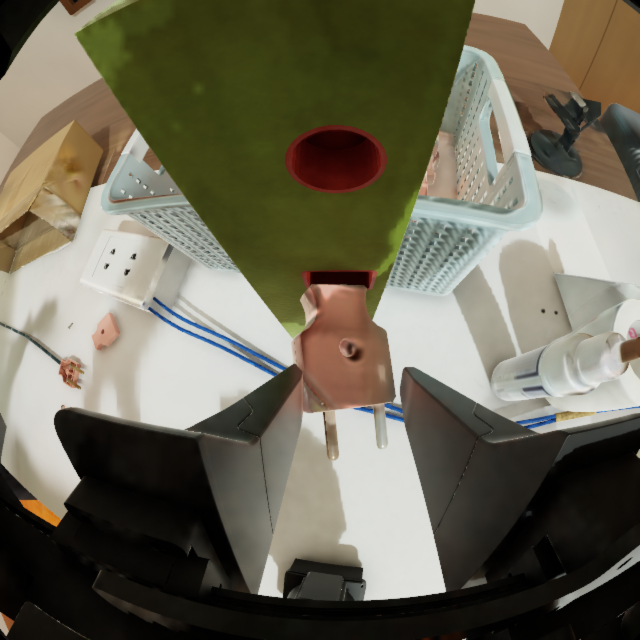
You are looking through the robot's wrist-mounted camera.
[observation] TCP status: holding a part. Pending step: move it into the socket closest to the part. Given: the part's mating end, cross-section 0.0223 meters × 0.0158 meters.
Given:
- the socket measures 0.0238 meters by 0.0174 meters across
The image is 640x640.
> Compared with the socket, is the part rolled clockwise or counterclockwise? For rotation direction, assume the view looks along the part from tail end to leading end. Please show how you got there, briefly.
Across its leading end, its midline runs from [302, 290] to [359, 290]
Matched to the socket, that would run from [302, 294] to [362, 286]
So it's rolled about 20° clockwise
Final answer: Clockwise
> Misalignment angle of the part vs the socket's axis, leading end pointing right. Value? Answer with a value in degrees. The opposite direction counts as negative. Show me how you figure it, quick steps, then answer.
Leading end at [332, 290]
50 mm back along its center line: [349, 430]
If it were straight, that would be at [331, 431]
The difference has a component of 17.8 px right
At about 2.96 px/mm, that's 17.8 / 2.96 = 6.0 mm
Its tail end leans asin(6.0 / 50) = 7° that way, so its leading end points left
Final answer: -7
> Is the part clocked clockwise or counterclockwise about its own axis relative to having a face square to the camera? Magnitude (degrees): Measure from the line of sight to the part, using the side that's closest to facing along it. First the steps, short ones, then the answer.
Across its leading end, its midline runs from [302, 290] to [359, 290]
Square to the camera, that would run from [302, 294] to [362, 286]
So it's rolled about 21° clockwise
Final answer: Clockwise, 21°
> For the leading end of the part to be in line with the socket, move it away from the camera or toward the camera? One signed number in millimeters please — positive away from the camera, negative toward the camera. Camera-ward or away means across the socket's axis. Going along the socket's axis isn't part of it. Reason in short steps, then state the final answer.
Leading end at [332, 290], socket at [339, 280]
Gap along the axis ≈ 3.7 mm
Pushed straight in, it lands at [332, 281]
Its miss has a component of 0.0 px away from the camera
Scale that way ≈ 1.0 px/mm
Offset = 0.0 / 1.0 = 0.0 mm
Final answer: 0.0
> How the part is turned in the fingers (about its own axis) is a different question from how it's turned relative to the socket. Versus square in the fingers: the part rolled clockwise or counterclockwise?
Clockwise
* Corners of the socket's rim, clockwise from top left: [304, 272], [373, 271], [369, 288], [309, 289]
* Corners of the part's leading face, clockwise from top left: [308, 281], [367, 282], [352, 297], [298, 297]
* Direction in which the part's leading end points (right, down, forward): [-0.11, -0.96, 0.26]
